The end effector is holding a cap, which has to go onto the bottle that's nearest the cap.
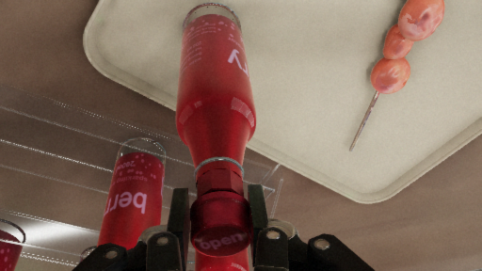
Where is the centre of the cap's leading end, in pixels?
(220, 210)
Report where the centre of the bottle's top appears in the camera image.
(220, 203)
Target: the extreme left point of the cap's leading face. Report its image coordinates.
(190, 212)
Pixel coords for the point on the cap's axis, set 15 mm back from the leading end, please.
(221, 237)
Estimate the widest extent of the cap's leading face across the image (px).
60 px
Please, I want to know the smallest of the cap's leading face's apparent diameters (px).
37 px
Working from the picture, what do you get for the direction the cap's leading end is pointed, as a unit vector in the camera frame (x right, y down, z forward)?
[-0.06, -0.67, 0.74]
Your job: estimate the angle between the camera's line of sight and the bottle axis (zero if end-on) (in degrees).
51°
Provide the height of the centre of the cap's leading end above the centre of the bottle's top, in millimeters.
2.9 mm
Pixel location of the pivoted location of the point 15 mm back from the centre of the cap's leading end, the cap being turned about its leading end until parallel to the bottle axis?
(221, 237)
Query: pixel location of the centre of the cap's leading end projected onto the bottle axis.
(220, 208)
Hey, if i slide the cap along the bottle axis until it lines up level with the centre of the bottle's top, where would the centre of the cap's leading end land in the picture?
(220, 206)
